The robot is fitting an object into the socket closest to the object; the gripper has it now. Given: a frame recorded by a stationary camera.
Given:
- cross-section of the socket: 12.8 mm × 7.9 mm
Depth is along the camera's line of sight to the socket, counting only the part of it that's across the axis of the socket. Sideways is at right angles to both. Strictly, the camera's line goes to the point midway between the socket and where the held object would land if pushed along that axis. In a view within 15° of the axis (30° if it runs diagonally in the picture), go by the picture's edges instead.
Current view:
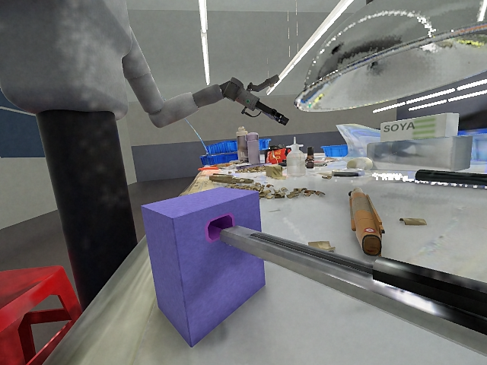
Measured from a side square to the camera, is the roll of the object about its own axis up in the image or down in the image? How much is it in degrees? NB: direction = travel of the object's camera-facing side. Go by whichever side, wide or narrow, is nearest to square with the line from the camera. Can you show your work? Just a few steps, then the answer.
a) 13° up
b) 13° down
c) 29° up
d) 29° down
Across its leading end, its midline runs from [229, 227] to [230, 239]
Square to the camera, that would run from [232, 227] to [228, 239]
So it's rolled about 29° down in the image
Answer: d
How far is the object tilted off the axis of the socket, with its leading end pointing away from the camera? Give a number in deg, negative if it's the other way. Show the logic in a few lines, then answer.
Leading end at [230, 233]
50 mm back along its center line: [375, 285]
If it were straight, that would be at [381, 287]
The difference has a component of 4.3 px toward the camera
At about 0.82 px/mm, that's 4.3 / 0.82 = 5.2 mm
Its back end leans asin(5.2 / 50) = 6° that way, so its leading end points away from the camera
Answer: 6
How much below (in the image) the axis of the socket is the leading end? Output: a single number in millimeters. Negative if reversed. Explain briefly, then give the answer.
Leading end at [230, 233], socket at [220, 226]
Gap along the axis ≈ 5.5 mm
Pushed straight in, it lands at [221, 230]
Its miss has a component of 3.2 px down in the image
Scale that way ≈ 2.47 px/mm
Offset = 3.2 / 2.47 = 1.3 mm
Answer: 1.3
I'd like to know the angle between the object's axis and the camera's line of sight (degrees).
39°
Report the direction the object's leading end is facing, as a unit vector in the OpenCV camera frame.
[-0.64, -0.01, 0.77]
